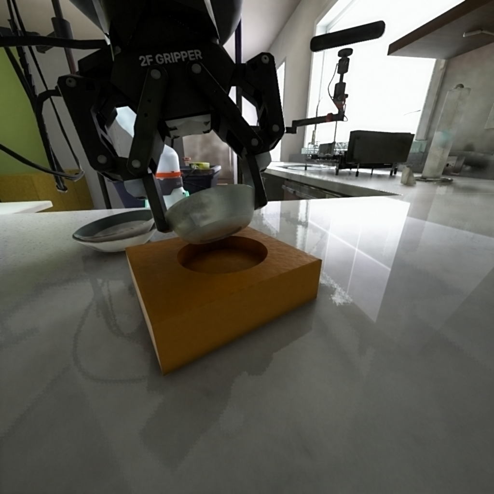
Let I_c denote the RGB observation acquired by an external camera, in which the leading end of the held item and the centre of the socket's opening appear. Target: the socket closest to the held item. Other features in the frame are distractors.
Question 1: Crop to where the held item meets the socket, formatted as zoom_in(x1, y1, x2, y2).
zoom_in(130, 110, 320, 300)
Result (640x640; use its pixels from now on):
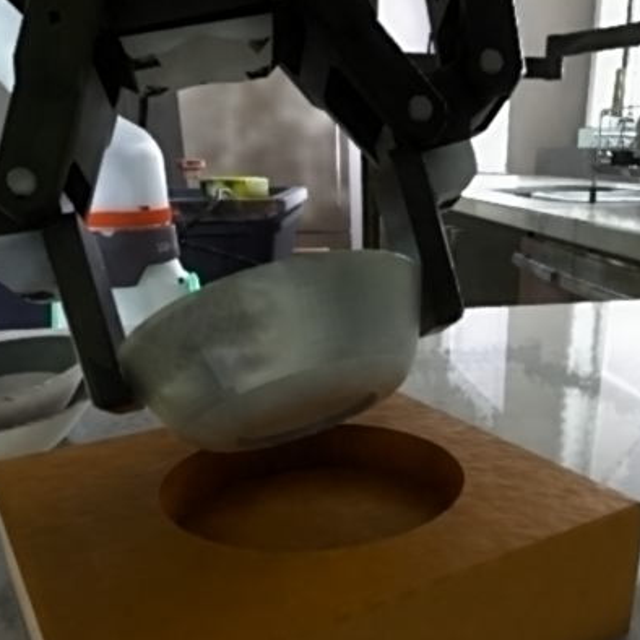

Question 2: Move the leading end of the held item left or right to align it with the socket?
right

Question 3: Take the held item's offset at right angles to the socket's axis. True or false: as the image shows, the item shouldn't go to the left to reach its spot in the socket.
True

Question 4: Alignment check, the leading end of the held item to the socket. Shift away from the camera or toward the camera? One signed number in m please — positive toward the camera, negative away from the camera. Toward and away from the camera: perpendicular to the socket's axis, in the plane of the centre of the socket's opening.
-0.0004

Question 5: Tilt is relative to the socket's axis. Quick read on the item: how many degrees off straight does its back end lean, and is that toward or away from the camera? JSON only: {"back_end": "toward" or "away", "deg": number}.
{"back_end": "away", "deg": 31}

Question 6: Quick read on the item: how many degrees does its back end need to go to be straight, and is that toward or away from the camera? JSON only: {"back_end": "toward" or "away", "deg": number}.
{"back_end": "toward", "deg": 31}

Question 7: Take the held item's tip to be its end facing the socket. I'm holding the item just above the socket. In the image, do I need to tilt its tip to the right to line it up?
No

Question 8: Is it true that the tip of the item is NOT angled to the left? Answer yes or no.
yes
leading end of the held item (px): [307, 420]
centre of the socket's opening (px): [314, 475]
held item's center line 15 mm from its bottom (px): [285, 357]
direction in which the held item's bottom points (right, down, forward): [0.34, 0.93, -0.10]
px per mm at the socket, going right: 4.4
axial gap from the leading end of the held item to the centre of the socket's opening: 0.0133 m
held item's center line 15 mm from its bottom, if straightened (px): [303, 353]
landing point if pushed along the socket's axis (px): [310, 476]
